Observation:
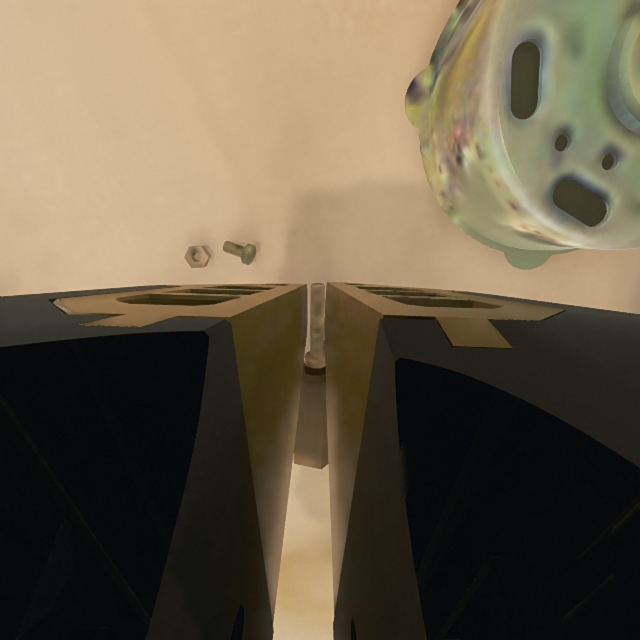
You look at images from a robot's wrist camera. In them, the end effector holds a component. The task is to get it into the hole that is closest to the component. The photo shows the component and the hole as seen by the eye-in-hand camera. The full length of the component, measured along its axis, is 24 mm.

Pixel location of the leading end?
[316, 362]
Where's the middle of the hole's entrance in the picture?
[315, 369]
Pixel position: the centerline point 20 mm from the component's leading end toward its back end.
[317, 297]
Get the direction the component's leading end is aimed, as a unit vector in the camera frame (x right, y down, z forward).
[-0.02, 0.90, 0.43]
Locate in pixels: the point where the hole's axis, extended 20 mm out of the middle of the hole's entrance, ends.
[317, 302]
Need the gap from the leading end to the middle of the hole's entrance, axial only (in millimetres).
2.0 mm
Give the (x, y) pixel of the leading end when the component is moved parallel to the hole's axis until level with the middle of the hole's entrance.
[316, 368]
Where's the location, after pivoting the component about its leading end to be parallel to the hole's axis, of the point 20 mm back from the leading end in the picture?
[318, 294]
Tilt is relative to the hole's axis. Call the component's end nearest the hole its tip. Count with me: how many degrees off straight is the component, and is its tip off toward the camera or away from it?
8 degrees, away from the camera.
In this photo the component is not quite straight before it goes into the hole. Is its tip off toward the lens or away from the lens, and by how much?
Away from the lens, 8°
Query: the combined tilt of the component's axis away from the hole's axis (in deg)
8 degrees
